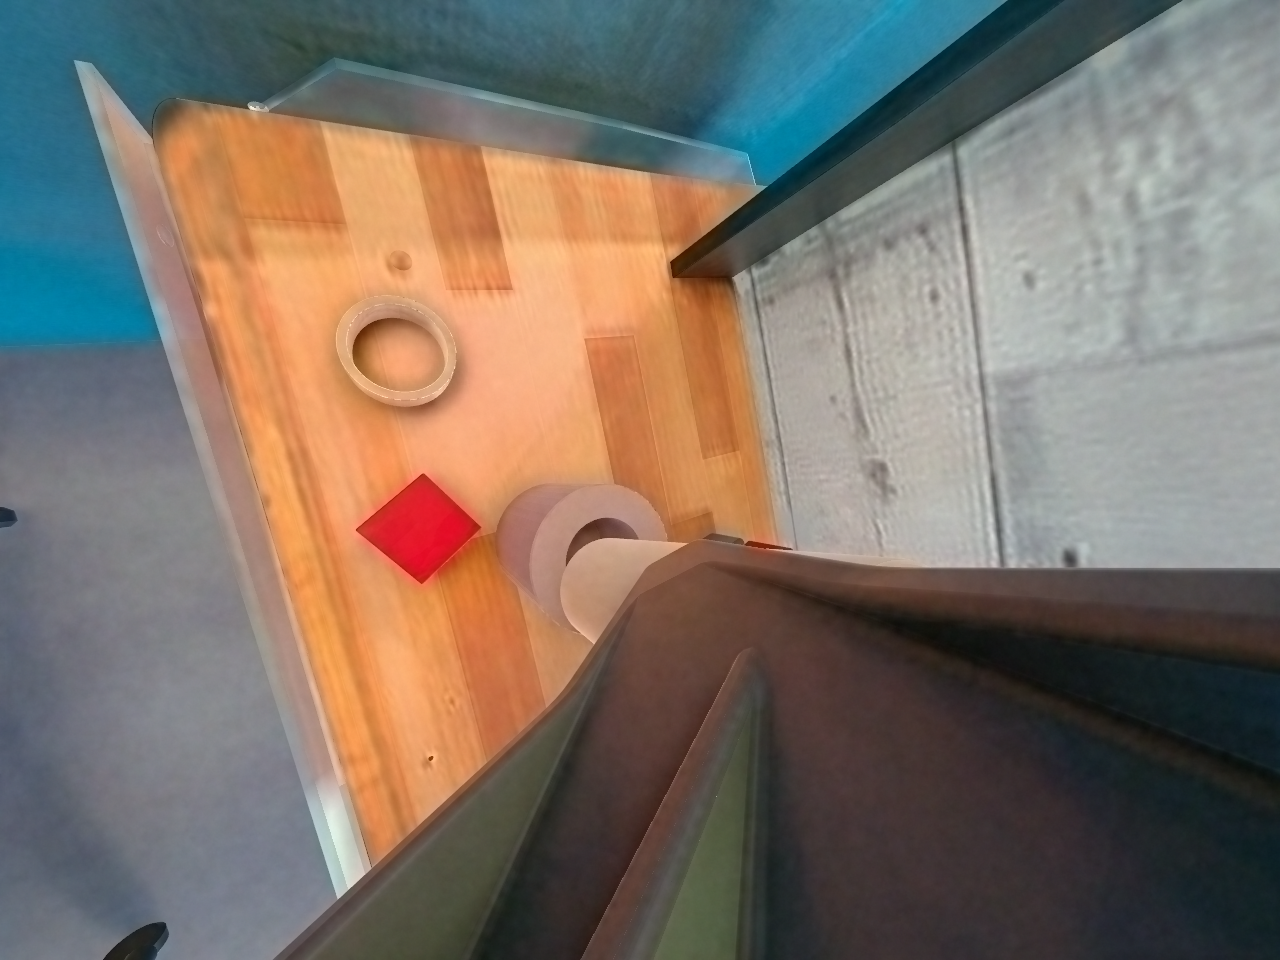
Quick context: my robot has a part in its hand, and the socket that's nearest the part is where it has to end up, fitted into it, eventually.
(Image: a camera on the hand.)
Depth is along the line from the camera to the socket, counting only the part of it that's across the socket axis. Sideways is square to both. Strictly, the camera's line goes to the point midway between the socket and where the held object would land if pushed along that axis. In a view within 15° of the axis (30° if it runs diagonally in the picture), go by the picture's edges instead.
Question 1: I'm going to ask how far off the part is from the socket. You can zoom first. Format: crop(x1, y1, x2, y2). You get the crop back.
crop(480, 450, 700, 670)
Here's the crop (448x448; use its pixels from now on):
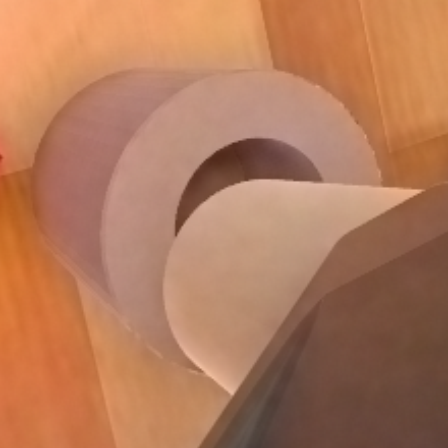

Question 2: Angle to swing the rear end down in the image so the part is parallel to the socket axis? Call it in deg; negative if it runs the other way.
3

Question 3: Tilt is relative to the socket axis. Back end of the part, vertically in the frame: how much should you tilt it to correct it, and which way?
3°, down

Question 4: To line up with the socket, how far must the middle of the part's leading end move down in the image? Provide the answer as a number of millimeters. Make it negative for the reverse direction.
-7.7

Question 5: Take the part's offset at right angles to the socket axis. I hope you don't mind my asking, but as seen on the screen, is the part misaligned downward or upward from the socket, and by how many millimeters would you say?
Downward, 7.7 mm

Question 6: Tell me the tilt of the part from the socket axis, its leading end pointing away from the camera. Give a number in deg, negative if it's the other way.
7

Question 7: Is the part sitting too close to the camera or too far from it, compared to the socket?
Too close
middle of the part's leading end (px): (260, 279)
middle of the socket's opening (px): (256, 222)
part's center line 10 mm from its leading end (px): (285, 289)
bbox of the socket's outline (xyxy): [174, 137, 330, 308]
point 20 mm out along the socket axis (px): (310, 244)
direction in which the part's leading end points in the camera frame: [-0.41, 0.10, 0.91]
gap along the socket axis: 22.6 mm
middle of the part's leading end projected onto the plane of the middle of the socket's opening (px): (204, 249)
